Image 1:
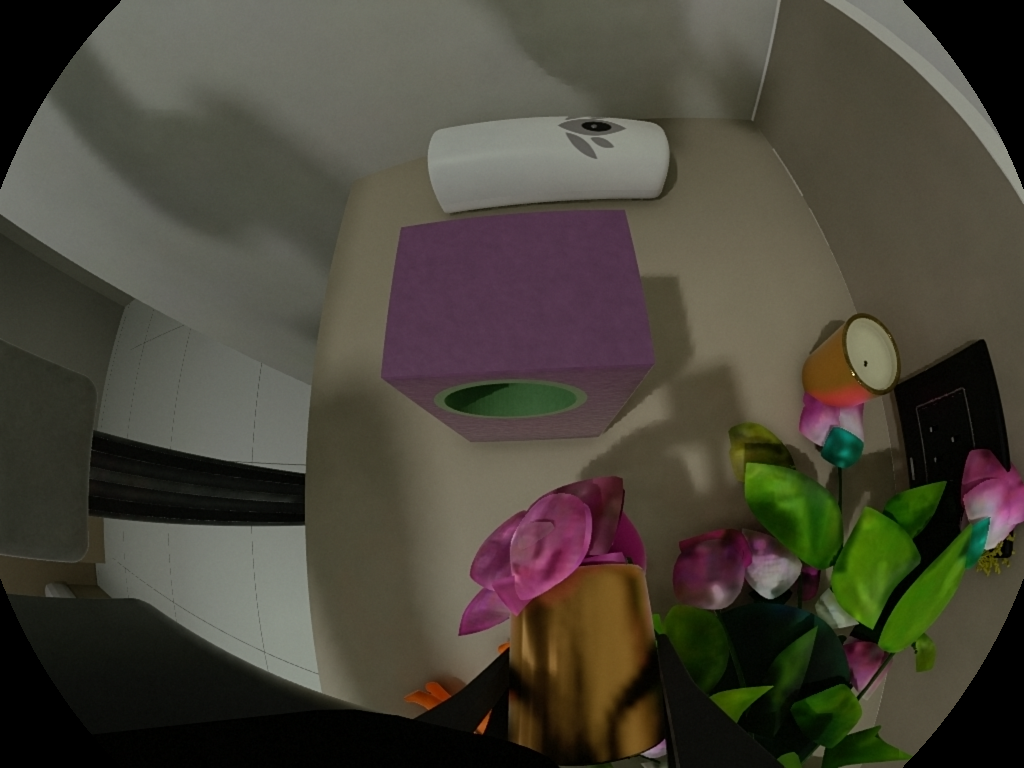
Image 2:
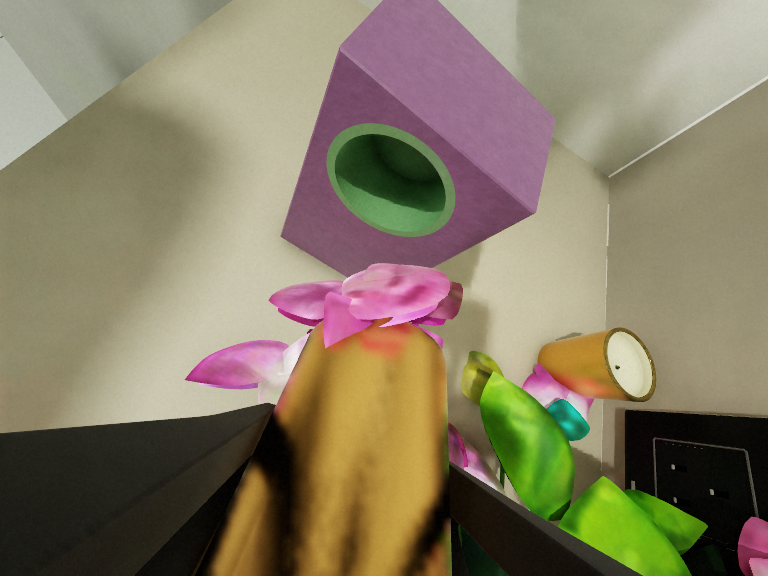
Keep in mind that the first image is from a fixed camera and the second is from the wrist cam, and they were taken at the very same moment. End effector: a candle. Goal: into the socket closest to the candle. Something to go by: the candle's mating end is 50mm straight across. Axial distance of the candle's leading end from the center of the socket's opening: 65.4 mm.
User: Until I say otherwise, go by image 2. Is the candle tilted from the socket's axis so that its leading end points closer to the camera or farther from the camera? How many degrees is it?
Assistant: 19° farther

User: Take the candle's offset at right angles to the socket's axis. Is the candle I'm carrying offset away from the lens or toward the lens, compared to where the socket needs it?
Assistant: It's offset away from the lens.

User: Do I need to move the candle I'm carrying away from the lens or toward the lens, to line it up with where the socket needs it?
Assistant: I need to move it toward the lens.

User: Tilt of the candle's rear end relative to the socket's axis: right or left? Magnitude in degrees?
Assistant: 7° right

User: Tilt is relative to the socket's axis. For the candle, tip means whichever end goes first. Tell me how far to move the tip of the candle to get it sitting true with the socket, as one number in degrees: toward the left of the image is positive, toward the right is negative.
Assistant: -7°

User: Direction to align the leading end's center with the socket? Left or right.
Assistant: left

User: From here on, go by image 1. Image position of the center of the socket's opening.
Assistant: x=510, y=402

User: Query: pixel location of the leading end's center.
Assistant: x=577, y=575

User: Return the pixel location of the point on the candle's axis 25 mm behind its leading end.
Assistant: x=582, y=643

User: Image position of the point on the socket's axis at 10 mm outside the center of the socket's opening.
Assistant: x=511, y=428

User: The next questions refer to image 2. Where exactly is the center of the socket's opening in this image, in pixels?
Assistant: x=388, y=190

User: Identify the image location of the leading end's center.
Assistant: x=376, y=352

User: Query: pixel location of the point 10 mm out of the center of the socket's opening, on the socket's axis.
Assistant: x=379, y=206

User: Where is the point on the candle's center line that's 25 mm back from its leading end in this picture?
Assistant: x=360, y=427

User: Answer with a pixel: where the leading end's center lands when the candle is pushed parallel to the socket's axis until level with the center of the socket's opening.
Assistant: x=433, y=216

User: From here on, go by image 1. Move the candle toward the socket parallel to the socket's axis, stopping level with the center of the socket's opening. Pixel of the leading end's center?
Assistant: x=570, y=397
